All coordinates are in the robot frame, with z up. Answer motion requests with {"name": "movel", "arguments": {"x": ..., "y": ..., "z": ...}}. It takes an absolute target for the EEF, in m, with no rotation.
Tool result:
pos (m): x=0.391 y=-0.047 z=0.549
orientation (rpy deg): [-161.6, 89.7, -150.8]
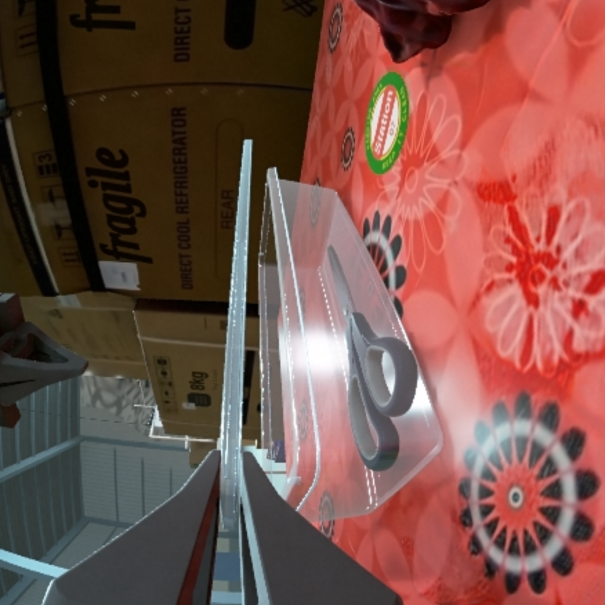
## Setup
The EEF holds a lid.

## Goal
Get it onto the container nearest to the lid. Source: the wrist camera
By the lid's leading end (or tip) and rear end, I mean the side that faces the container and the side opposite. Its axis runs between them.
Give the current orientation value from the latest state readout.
[-161.6, 89.7, -150.8]
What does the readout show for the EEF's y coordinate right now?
-0.047
